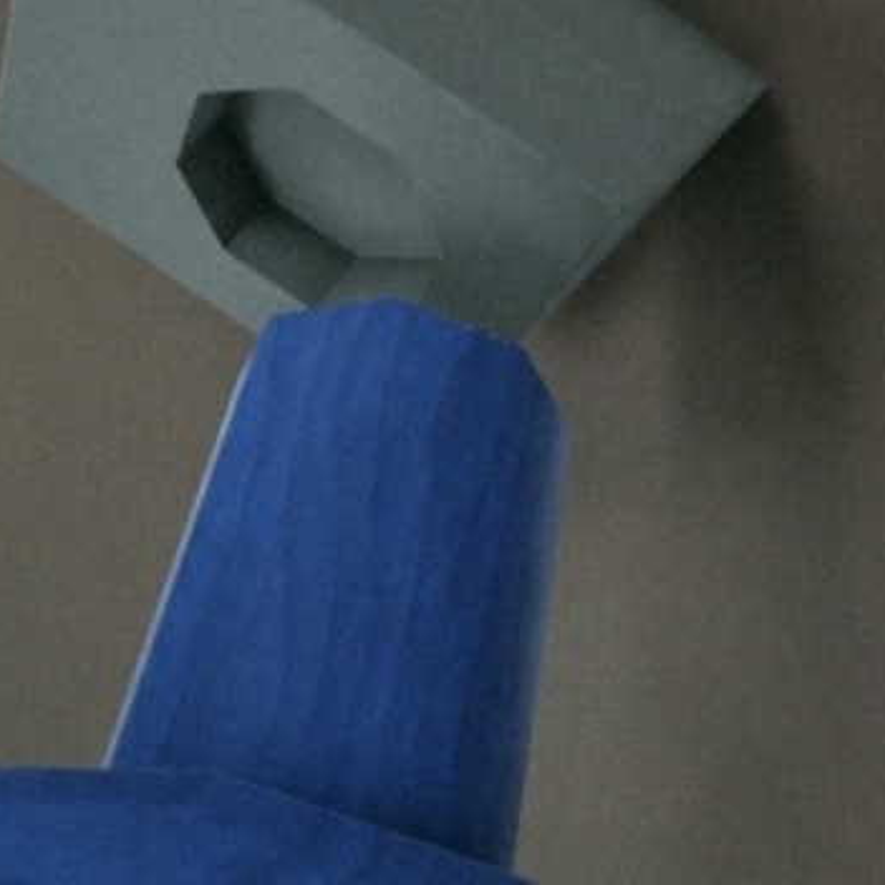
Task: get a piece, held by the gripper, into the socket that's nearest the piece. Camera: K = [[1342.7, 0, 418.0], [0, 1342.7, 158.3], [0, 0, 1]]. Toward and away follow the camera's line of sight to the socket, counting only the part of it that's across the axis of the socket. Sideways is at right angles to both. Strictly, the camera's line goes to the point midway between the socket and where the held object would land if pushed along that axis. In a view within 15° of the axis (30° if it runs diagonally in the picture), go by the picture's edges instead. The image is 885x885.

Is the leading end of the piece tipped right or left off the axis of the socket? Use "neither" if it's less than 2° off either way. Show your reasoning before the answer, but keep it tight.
Leading end at (401, 405)
30 mm back along its center line: (336, 672)
If it were straight, that would be at (254, 639)
The difference has a component of 84.1 px right
At about 10.85 px/mm, that's 84.1 / 10.85 = 7.8 mm
Its rear end leans asin(7.8 / 30) = 15° that way, so its leading end points left
So: left
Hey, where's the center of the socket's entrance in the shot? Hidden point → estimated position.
(304, 208)
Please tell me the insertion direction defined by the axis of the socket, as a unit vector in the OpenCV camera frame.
[0.45, -0.61, 0.66]
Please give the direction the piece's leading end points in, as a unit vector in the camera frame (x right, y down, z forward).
[0.19, -0.69, 0.70]
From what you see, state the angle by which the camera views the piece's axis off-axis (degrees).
56°
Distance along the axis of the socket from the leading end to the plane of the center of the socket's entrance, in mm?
18.4 mm
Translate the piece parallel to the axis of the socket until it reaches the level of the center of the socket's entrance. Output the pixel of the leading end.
(474, 290)
